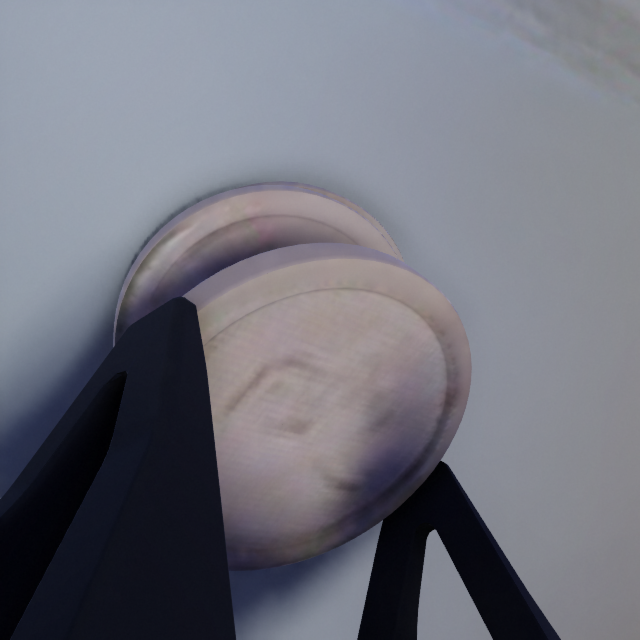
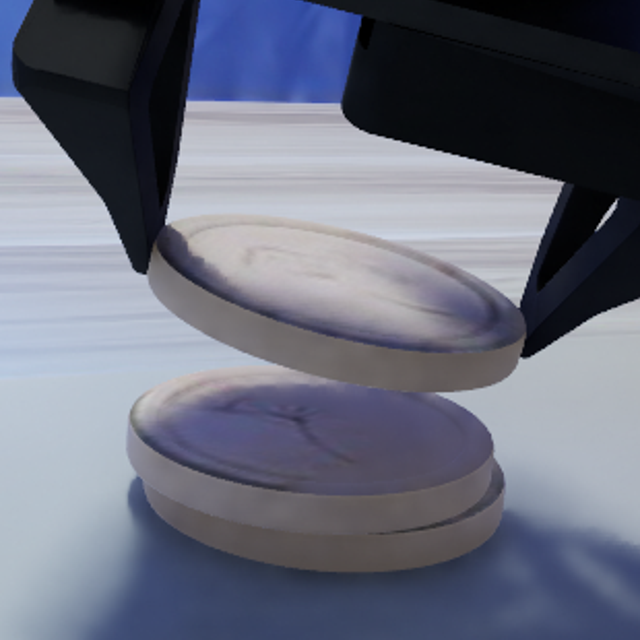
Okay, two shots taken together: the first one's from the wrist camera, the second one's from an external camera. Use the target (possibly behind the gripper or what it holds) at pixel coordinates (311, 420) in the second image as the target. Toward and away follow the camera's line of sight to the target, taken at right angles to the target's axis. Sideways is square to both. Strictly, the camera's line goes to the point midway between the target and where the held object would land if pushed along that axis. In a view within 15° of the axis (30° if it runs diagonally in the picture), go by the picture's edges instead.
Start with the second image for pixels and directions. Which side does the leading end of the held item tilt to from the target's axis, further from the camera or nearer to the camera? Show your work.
If it were straight, the held item would be seen about 74° from end-on
It's seen about 72° from end-on
Its tail end leans 74 - 72 = 2° nearer to the camera, so its leading end points further from the camera
So: further
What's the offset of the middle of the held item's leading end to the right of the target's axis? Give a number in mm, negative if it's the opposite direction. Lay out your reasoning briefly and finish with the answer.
Leading end at [332, 314], target at [311, 420]
Gap along the axis ≈ 25.4 mm
Pushed straight on, it lands at [322, 429]
Its miss has a component of 11.4 px to the right
Scale that way ≈ 4.66 px/mm
Offset = 11.4 / 4.66 = 2.4 mm
So: 2.4
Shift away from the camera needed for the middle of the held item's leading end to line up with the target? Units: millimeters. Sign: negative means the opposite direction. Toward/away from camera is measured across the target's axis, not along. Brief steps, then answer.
The second image: leading end at [332, 314], target at [311, 420]
The first image: leading end at [298, 410], target at [276, 344]
Let g be the gap along the axis, d the offset away from the second image's camera, and s the offset to the right in the second image
s ≈ 2.4 mm
In the second image it looks 22.4 mm out along the axis: 0.94 g + 0.34 d = 22.4
In the first image it looks -3.4 mm across the axis (right is positive): 0.94 d + 0.34 s = -3.4
Solving: g = 25.5 mm, d = -4.5 mm
So: 4.5
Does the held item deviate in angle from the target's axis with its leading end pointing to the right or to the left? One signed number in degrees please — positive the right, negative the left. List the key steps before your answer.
Leading end at [332, 314]
10 mm back along its center line: [343, 270]
If it were straight, that would be at [336, 268]
The difference has a component of 7.2 px to the right
At about 4.84 px/mm, that's 7.2 / 4.84 = 1.5 mm
Its tail end leans asin(1.5 / 10) = 9° that way, so its leading end points to the left
So: -9
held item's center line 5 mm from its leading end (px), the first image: [306, 424]
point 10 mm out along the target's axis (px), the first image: [286, 360]
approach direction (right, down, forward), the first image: [-0.31, -0.35, 0.88]
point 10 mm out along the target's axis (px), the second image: [315, 377]
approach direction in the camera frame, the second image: [-0.08, 0.96, 0.26]
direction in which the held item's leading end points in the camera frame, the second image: [-0.23, 0.93, 0.29]
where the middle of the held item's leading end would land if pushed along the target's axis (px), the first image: [272, 362]
